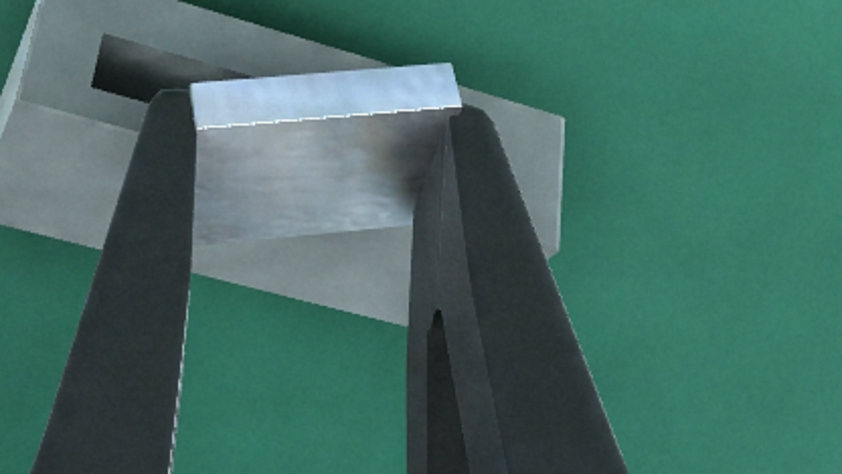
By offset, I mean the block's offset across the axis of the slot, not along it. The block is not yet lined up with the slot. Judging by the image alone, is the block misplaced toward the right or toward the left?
Toward the right
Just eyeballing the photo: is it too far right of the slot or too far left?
It's too far right.
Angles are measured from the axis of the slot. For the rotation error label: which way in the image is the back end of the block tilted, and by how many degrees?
Left, 14°
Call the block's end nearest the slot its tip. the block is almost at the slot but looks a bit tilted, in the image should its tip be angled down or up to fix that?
its tip should be angled up.
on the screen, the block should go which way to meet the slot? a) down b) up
b
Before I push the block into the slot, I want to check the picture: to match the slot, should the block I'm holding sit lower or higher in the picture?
higher
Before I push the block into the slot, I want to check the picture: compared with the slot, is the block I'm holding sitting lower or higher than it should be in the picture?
lower
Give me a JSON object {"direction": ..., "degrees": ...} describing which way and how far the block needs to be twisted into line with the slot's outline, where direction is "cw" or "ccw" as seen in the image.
{"direction": "cw", "degrees": 15}
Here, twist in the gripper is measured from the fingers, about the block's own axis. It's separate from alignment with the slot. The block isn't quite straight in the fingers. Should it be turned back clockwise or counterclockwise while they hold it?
It should be turned back clockwise, 9 degrees.
